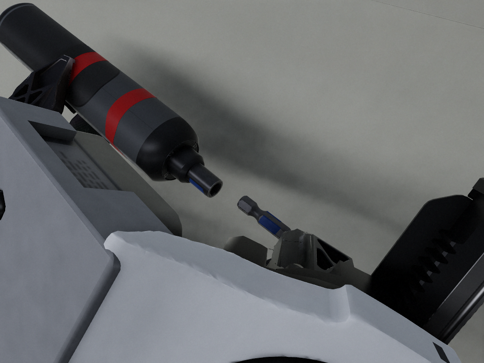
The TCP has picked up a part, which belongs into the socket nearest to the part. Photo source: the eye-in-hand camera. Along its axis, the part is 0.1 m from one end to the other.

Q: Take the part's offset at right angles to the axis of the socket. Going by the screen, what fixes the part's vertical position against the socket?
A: Bring it lower
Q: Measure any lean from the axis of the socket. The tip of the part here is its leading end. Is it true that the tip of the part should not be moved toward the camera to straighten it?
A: Yes
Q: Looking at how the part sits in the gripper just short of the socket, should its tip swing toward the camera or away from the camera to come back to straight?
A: Its tip should swing 6.2° away from the camera.
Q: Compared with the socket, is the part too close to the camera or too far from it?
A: Too close
